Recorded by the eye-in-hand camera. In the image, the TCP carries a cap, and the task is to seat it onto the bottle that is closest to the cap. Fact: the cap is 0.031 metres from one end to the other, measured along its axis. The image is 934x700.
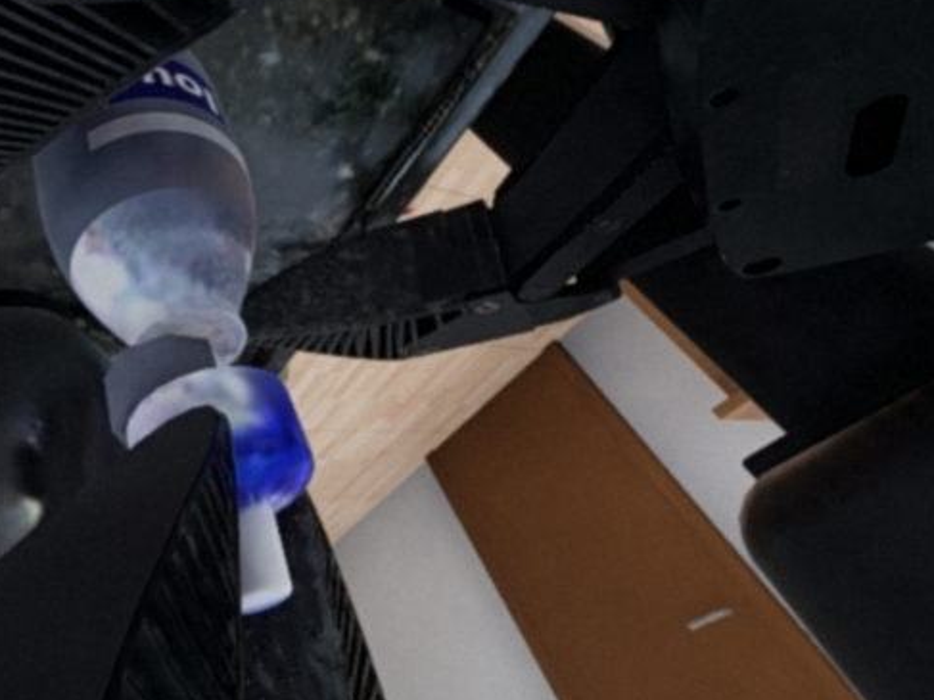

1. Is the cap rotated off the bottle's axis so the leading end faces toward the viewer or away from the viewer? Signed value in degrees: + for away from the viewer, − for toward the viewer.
0
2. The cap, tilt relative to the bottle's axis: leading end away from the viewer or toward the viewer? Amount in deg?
0 degrees
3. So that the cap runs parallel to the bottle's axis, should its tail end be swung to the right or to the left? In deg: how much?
0 degrees
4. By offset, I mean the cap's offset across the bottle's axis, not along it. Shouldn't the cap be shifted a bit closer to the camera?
No
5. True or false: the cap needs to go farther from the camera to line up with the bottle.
True
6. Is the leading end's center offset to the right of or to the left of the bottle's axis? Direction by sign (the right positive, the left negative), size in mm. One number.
6.1
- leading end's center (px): (208, 416)
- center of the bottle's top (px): (175, 420)
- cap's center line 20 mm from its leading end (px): (239, 526)
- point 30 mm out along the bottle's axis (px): (215, 584)
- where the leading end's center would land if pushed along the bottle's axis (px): (201, 391)
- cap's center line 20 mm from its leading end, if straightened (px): (240, 526)
